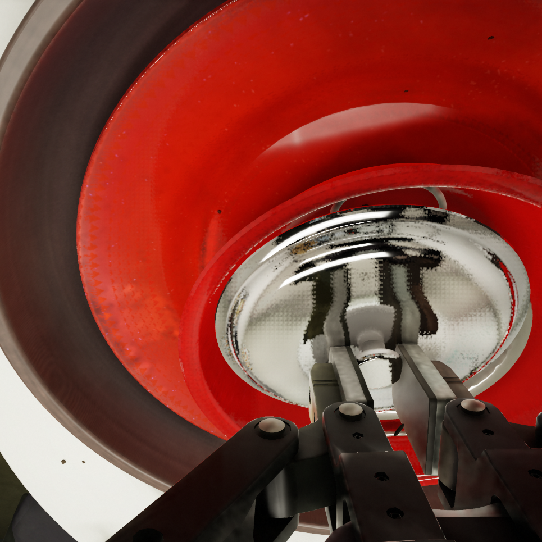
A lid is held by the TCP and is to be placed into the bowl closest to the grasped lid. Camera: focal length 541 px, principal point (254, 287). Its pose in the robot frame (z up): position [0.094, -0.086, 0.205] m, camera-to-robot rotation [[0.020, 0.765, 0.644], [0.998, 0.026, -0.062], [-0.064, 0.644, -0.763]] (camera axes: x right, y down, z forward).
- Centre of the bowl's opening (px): (400, 369)
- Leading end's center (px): (367, 326)
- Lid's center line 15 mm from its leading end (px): (375, 364)
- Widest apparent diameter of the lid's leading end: 317 px
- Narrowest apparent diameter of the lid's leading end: 200 px
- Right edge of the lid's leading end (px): (528, 298)
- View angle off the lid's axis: 51 degrees
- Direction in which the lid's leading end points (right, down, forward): [-0.01, -0.72, 0.70]
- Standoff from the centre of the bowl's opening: 0.0088 m
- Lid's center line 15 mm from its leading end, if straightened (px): (372, 361)
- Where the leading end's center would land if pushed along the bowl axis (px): (364, 307)

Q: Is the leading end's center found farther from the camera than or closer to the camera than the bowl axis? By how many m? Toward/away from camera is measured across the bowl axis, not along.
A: Closer, 0.0325 m

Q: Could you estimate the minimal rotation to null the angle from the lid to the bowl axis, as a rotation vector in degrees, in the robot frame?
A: [4, -6, 0]

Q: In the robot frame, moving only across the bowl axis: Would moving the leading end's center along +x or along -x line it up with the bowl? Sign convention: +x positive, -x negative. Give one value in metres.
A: 0.0296

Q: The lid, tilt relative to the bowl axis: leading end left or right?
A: Left

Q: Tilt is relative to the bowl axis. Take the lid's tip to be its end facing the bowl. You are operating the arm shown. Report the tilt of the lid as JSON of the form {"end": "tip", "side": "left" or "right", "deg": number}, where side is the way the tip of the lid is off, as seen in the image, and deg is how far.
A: {"end": "tip", "side": "left", "deg": 2}

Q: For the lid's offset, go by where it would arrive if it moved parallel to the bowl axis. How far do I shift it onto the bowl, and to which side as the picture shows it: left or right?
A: 8.4 mm to the right

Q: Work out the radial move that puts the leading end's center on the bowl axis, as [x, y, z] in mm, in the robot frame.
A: [29.6, 15.9, 0.0]

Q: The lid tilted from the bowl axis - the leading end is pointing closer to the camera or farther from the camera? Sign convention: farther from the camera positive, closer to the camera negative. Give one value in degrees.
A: -6

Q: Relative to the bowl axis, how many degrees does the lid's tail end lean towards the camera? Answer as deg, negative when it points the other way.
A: -6
